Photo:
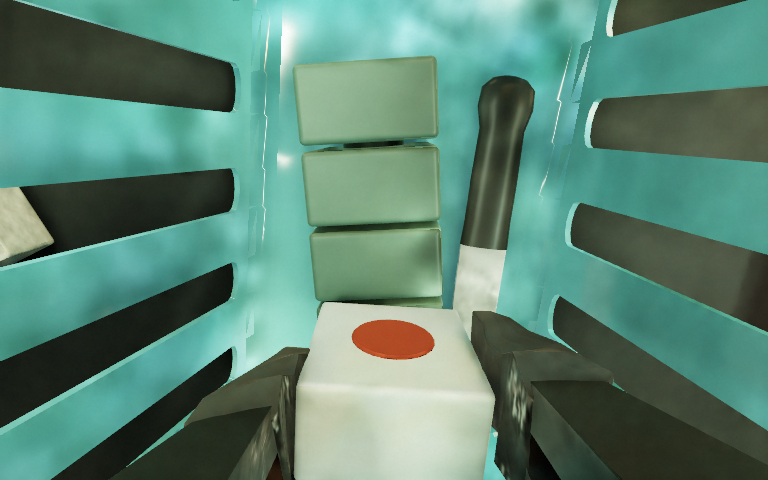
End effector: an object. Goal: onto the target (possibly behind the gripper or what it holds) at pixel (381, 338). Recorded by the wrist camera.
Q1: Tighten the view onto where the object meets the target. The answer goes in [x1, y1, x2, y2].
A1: [230, 240, 470, 480]
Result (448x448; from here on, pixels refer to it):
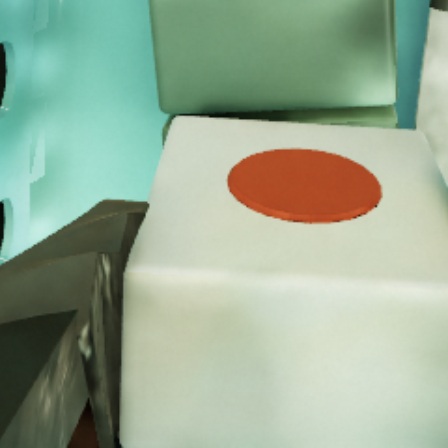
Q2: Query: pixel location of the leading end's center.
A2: (293, 187)
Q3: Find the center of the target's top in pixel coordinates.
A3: (282, 184)
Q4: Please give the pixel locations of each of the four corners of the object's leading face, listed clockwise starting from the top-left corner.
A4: (172, 112), (424, 128), (409, 258), (167, 244)
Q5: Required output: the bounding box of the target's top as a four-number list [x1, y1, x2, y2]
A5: [158, 118, 403, 247]
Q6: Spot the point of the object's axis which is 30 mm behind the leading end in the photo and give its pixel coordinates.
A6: (300, 316)
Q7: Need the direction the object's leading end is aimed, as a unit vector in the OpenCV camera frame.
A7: [-0.02, -0.24, 0.97]
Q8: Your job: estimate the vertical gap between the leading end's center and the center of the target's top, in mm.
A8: 7 mm
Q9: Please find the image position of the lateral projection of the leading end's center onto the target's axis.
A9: (280, 206)
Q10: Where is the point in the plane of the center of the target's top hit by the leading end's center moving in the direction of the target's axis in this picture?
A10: (295, 166)
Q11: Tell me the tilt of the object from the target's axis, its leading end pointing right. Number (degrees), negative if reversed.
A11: -3
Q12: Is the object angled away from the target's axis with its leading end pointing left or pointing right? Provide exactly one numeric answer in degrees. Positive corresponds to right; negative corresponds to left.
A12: -3
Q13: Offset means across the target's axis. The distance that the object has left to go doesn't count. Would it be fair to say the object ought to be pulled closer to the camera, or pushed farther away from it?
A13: pushed
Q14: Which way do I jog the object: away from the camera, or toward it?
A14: away
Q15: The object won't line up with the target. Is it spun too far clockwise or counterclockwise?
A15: It's spun 7° too far clockwise.
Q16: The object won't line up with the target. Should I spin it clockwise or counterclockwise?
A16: Spin it 7° counterclockwise.
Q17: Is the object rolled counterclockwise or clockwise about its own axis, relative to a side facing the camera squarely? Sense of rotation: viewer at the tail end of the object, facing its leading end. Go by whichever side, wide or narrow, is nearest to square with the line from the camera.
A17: clockwise
